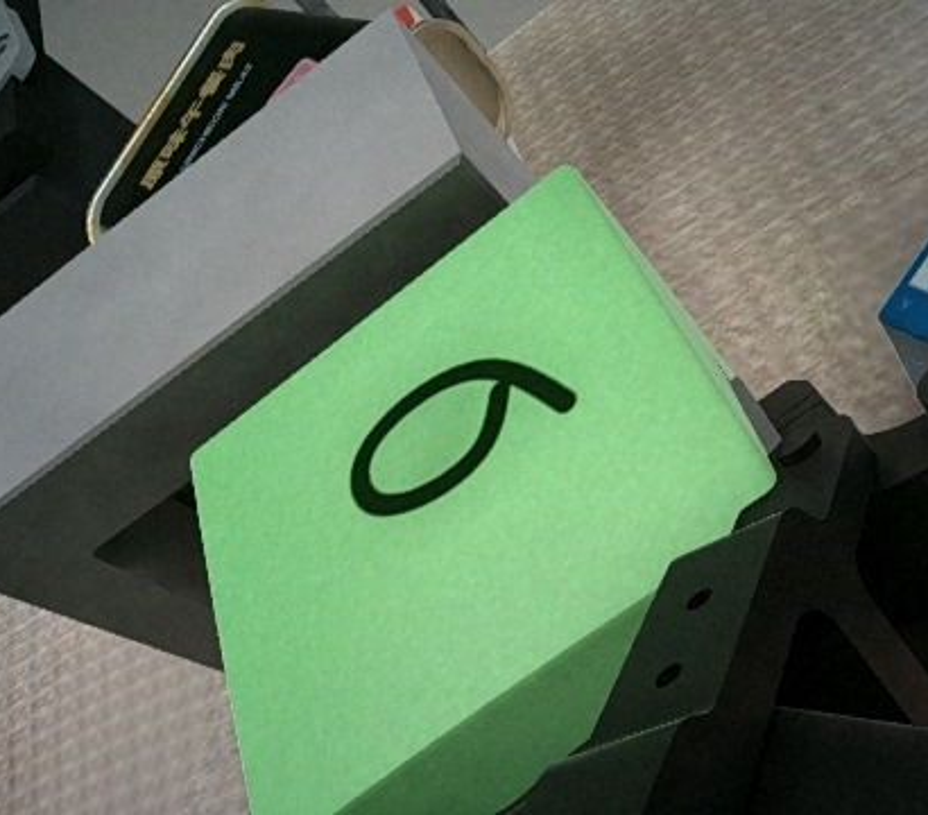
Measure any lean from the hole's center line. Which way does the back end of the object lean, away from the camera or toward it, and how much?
Toward the camera, 6.8 degrees.
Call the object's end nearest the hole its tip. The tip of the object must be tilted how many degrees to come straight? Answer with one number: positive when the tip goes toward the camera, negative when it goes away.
+6.8°
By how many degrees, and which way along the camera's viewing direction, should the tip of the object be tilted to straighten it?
6.8° toward the camera
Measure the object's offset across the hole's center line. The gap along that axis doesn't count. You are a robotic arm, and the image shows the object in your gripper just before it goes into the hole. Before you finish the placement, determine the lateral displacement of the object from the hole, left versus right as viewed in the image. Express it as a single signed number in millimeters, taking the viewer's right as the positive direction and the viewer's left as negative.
+24.1 mm
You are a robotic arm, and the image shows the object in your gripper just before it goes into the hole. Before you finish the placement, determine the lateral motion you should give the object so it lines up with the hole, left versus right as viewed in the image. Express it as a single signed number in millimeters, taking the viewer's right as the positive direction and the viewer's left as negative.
-24.1 mm
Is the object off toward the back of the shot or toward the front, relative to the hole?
Toward the front
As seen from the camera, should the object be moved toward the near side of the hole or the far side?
far
